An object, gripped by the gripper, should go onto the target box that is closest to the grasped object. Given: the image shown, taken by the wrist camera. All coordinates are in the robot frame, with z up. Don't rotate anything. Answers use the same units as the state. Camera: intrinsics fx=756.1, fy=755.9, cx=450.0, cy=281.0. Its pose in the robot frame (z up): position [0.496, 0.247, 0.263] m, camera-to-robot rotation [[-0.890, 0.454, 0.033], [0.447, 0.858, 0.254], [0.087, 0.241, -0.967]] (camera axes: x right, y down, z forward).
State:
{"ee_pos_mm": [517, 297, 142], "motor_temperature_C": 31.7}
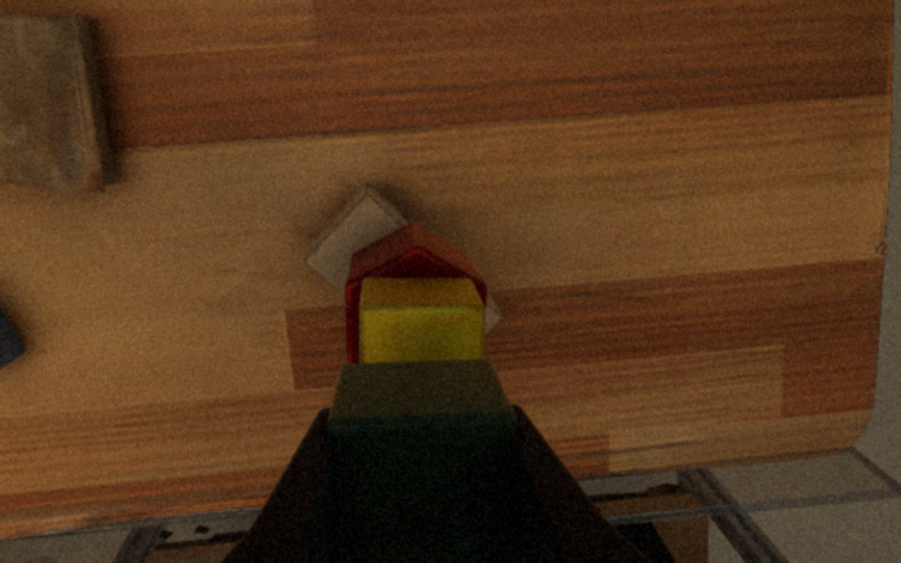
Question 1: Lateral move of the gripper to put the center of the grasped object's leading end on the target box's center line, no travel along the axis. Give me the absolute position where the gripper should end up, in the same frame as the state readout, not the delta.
[514, 296, 142]
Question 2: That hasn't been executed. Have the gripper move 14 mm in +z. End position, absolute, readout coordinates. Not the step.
[517, 297, 156]
